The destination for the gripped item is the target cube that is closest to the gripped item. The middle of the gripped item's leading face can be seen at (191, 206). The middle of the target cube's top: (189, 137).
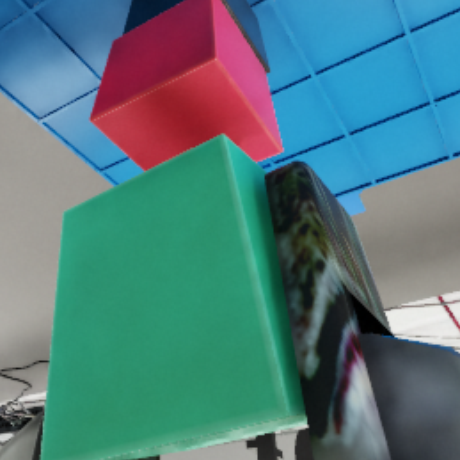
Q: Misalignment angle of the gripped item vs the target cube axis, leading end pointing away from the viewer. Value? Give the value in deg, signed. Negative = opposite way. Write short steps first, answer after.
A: If it were straight, the gripped item would be seen about 56° from end-on
It's seen about 64° from end-on
Its back end leans 64 - 56 = 8° away from the viewer, so its leading end points toward the viewer
=> -8

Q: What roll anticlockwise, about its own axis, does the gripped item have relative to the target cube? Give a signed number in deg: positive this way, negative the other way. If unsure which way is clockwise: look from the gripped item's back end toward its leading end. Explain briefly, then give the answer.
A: Across its leading end, its midline runs from (123, 236) to (268, 172)
Matched to the target cube, that would run from (122, 235) to (269, 173)
So it's rolled about 2° anticlockwise
=> 2

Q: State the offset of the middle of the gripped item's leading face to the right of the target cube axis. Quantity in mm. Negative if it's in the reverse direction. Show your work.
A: Leading end at (191, 206), target cube at (189, 137)
Gap along the axis ≈ 20.9 mm
Pushed straight on, it lands at (192, 131)
Its miss has a component of 2.3 px to the right
Scale that way ≈ 4.1 px/mm
Offset = 2.3 / 4.1 = 0.6 mm
=> 0.6

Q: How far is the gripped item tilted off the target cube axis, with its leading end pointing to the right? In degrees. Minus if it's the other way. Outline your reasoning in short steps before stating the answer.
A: Leading end at (191, 206)
30 mm back along its center line: (218, 394)
If it were straight, that would be at (189, 390)
The difference has a component of 29.5 px to the right
At about 6.89 px/mm, that's 29.5 / 6.89 = 4.3 mm
Its back end leans asin(4.3 / 30) = 8° that way, so its leading end points to the left
=> -8

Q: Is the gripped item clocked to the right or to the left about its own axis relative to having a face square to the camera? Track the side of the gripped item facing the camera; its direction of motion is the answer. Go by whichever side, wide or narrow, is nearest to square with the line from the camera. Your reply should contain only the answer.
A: Left

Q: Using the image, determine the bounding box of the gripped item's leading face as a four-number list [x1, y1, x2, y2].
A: [61, 131, 302, 255]

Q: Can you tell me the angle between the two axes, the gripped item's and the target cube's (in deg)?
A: 12 deg
